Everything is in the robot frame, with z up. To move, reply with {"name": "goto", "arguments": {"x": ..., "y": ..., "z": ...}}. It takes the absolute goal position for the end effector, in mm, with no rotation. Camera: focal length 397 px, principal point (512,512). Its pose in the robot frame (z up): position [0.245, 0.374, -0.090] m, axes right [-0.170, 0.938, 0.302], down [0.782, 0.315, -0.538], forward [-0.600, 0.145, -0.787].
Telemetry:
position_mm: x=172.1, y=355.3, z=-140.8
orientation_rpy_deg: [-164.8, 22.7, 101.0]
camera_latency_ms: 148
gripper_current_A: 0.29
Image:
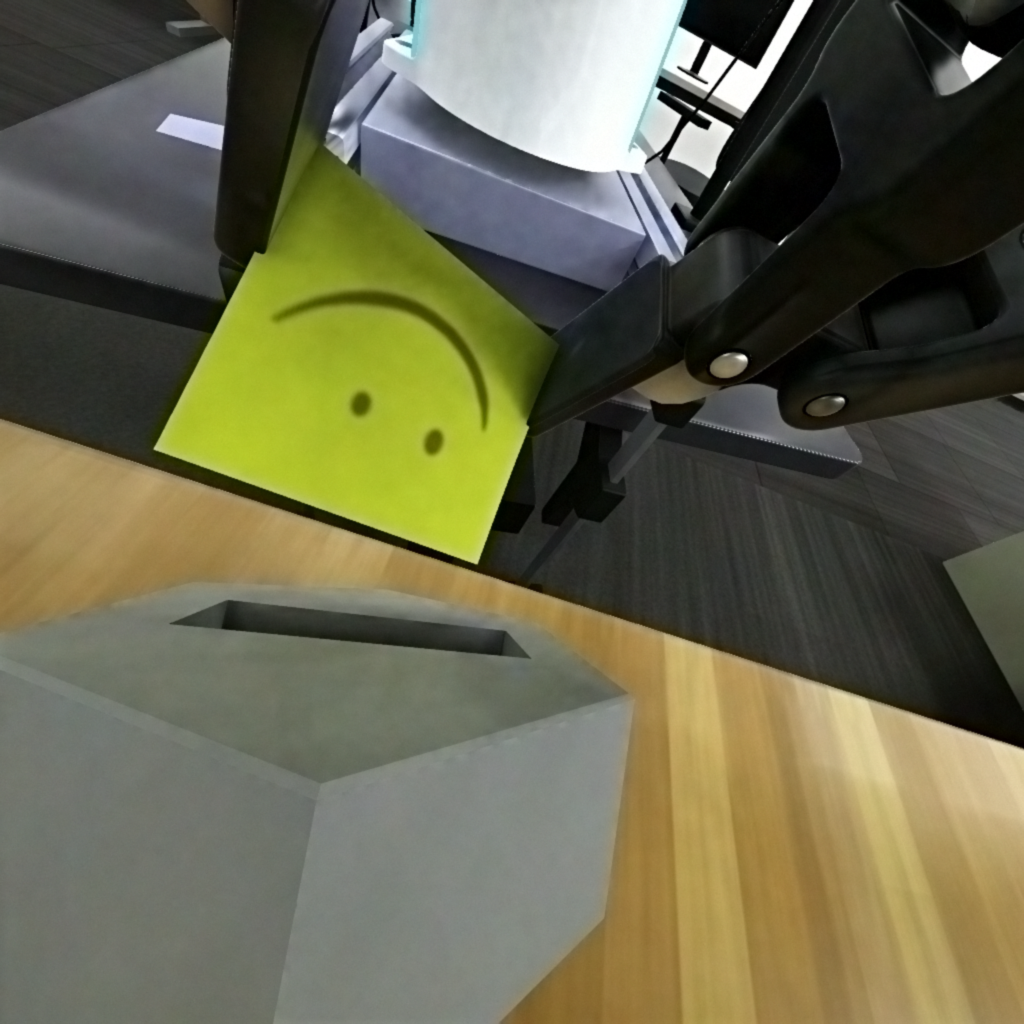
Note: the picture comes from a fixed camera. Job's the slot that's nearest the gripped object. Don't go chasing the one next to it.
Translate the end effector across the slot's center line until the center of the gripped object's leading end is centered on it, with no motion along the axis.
{"name": "goto", "arguments": {"x": 171.2, "y": 364.8, "z": -139.6}}
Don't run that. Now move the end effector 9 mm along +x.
{"name": "goto", "arguments": {"x": 181.1, "y": 355.3, "z": -140.8}}
